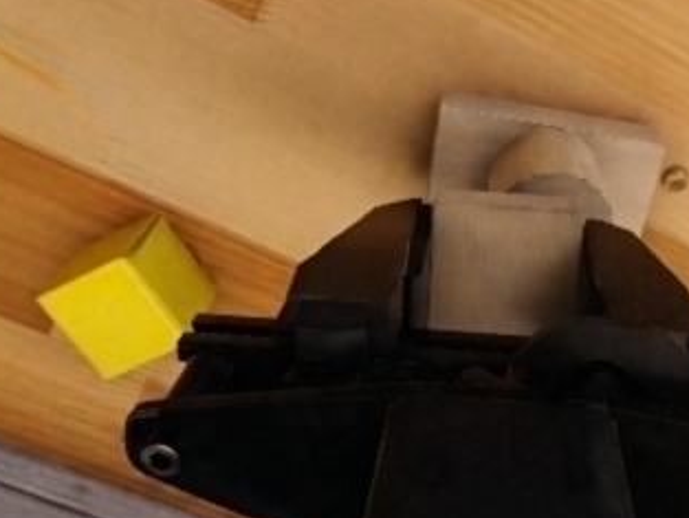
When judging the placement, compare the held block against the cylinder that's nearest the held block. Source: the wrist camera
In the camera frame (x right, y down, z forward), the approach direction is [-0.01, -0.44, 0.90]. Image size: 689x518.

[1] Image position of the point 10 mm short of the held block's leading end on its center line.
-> (503, 275)
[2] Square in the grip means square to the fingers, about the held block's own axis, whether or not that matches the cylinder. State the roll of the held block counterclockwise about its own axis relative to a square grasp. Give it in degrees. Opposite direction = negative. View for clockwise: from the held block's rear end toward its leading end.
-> 0
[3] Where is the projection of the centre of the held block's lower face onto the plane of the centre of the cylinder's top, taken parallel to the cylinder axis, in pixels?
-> (501, 226)
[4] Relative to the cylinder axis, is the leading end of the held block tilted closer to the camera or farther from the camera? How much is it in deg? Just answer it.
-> farther, 14°
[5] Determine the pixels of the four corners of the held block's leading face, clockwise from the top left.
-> (436, 187), (578, 197), (566, 335), (429, 326)
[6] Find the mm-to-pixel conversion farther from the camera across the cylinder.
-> 3.8
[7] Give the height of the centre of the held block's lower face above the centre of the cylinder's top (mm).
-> 18.1 mm
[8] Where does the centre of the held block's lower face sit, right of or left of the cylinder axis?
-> left
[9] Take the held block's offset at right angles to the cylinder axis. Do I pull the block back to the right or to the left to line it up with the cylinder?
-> right
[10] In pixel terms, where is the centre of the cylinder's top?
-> (551, 229)
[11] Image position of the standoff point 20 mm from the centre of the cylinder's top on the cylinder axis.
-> (558, 271)
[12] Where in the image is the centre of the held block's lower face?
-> (502, 262)
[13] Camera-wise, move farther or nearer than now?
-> Farther
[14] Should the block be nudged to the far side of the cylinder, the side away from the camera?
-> Yes
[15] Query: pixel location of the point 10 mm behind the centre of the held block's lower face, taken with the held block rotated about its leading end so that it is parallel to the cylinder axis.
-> (503, 286)
